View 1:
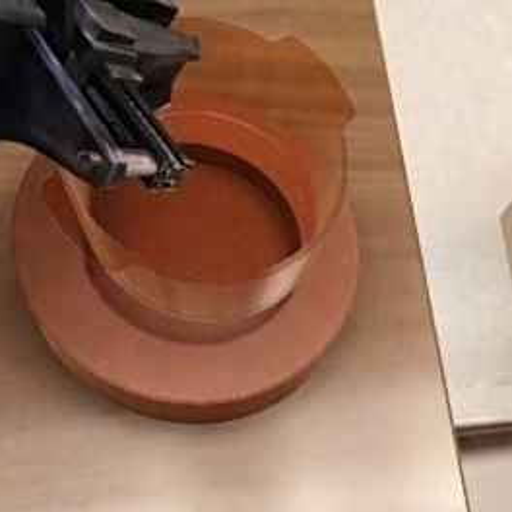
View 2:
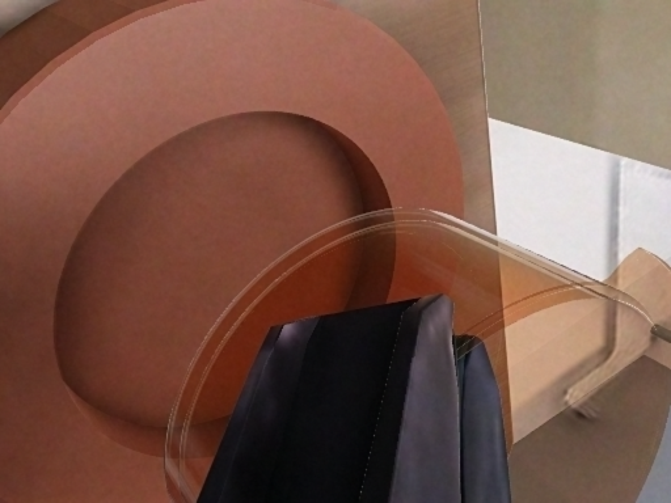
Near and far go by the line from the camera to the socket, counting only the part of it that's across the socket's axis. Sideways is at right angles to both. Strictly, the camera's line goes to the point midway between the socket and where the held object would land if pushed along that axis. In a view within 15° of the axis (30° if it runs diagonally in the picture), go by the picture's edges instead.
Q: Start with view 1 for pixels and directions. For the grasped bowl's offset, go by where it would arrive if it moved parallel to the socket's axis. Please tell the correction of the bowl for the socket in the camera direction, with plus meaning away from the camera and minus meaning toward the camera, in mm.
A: +6.7 mm
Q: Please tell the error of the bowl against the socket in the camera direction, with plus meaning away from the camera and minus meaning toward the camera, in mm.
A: -6.7 mm
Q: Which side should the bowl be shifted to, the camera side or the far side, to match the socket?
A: The far side, 6.7 mm.
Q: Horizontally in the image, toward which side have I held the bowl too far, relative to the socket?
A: The right.
